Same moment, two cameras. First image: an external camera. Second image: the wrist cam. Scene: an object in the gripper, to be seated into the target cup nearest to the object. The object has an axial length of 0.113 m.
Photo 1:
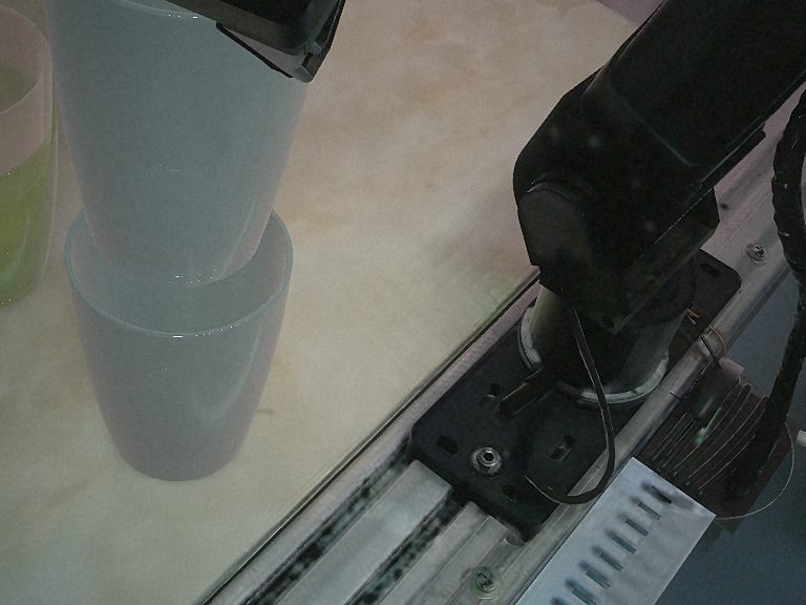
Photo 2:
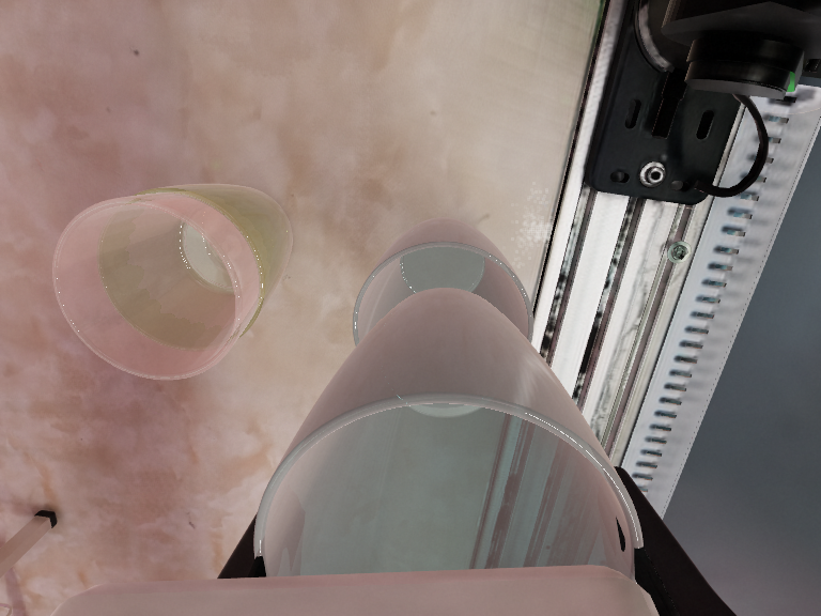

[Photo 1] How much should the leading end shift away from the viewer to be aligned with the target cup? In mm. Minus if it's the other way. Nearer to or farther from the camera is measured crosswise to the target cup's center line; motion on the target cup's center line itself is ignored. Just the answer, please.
4

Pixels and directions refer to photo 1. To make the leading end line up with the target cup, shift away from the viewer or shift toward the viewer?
Away

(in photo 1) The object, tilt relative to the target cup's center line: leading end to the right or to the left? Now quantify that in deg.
Left, 2°

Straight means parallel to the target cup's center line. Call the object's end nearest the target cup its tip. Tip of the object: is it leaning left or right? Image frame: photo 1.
Left.

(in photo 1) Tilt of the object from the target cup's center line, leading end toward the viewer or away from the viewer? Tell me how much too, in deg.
Toward, 2°

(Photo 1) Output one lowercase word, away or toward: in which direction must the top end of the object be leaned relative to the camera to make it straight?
toward

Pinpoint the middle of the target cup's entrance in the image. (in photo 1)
(180, 248)

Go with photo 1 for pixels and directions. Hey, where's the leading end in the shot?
(176, 227)

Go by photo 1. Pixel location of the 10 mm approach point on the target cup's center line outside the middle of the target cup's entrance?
(181, 229)

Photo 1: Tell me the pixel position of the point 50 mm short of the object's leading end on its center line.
(181, 113)

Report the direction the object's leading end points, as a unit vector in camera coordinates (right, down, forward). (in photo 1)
[-0.17, 0.67, 0.73]

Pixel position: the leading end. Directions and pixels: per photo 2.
(444, 353)

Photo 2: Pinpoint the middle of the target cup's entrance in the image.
(442, 330)

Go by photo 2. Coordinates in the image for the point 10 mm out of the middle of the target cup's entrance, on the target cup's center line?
(442, 340)

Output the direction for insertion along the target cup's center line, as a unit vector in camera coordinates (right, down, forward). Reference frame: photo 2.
[0.06, -0.36, 0.93]

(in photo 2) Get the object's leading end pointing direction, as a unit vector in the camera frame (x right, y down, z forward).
[0.06, -0.31, 0.95]

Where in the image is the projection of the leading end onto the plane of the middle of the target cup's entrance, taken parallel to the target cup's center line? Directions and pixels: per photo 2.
(444, 338)

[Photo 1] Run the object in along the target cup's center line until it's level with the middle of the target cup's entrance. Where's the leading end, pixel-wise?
(176, 256)
